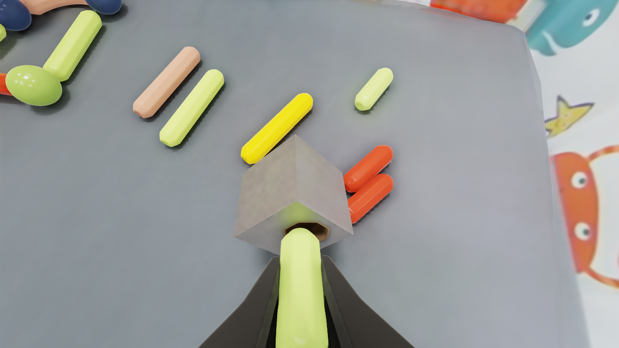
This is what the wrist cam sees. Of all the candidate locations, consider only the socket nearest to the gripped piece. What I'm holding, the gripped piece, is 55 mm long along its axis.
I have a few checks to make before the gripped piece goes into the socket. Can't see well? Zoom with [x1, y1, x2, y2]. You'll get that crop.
[180, 118, 410, 348]
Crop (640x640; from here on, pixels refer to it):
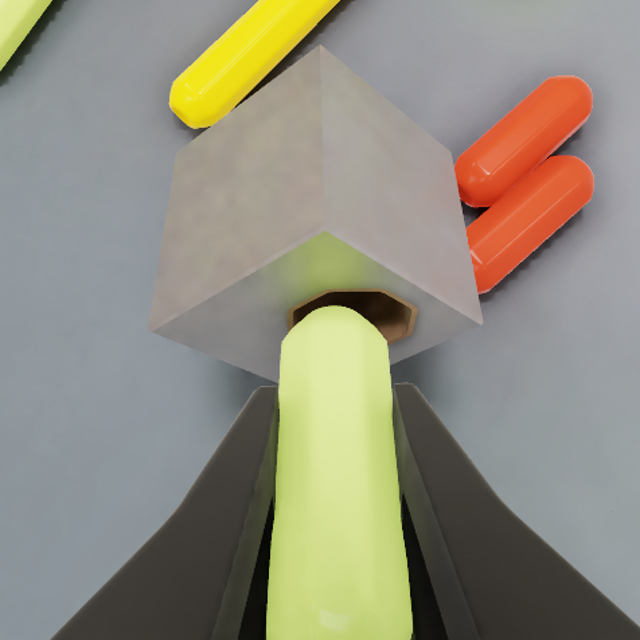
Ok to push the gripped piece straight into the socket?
Not yet. Swing the gripped piece's rear end 10 degrees away from the camera, pivoting on its leading end. Shift the gripped piece 3.2 mm right and 1.7 mm away from the camera. Then guide it straight in.
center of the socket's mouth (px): (351, 322)
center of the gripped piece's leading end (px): (333, 325)
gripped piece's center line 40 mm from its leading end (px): (337, 566)
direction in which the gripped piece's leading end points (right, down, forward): [-0.04, -0.61, 0.79]
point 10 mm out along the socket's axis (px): (354, 375)
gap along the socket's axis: 1.4 mm
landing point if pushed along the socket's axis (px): (333, 318)
